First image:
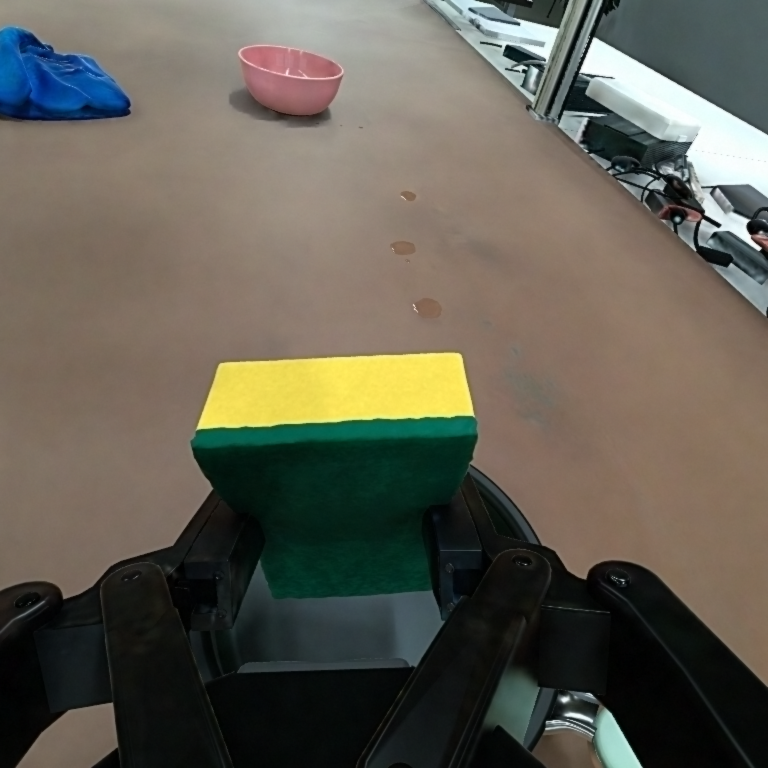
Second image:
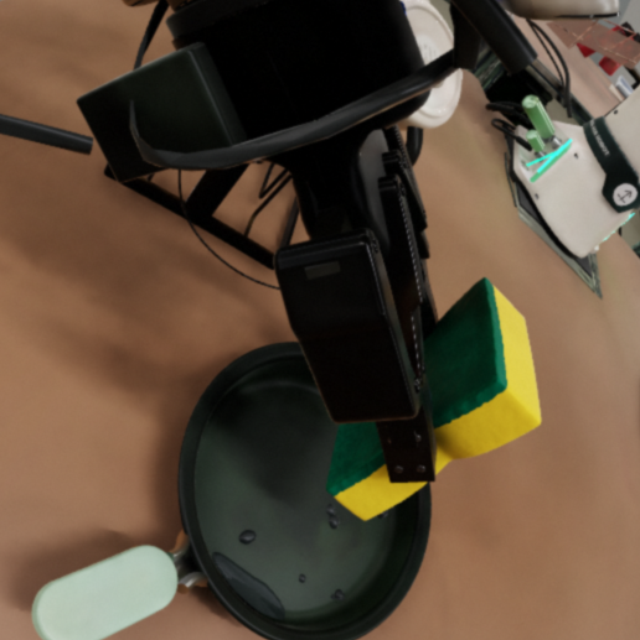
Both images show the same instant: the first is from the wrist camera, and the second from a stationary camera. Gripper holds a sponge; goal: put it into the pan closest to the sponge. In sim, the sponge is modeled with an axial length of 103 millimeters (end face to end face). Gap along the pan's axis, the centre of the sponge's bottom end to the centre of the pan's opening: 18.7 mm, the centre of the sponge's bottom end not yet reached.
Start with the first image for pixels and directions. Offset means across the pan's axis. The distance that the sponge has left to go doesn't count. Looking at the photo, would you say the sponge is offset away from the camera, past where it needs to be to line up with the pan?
No

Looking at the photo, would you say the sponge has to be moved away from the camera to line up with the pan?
Yes

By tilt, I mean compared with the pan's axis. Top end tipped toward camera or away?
toward

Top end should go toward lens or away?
away

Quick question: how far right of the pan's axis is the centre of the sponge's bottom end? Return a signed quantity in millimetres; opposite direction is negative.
-16.3

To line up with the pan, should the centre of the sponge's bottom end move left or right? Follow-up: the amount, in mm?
right, 16.3 mm

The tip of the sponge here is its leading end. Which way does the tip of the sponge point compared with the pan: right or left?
Right

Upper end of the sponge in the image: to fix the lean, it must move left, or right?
right

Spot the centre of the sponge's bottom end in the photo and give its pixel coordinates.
[349, 562]

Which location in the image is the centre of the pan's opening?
[386, 575]

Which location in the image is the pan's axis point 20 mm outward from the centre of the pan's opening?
[395, 555]

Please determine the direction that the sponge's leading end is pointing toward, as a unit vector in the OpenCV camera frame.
[0.02, 0.68, 0.73]

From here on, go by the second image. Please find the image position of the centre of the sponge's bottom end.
[355, 448]

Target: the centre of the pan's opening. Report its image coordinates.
[325, 489]

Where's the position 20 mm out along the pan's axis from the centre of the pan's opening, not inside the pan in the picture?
[349, 482]

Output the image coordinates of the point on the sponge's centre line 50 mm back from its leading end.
[426, 401]

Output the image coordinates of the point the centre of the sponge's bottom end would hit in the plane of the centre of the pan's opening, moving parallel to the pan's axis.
[333, 456]

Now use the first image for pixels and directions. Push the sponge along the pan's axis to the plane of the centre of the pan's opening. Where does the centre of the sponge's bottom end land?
[343, 581]

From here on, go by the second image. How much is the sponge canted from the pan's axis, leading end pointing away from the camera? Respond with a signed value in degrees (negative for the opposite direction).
-8

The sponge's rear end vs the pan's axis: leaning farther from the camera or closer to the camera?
farther
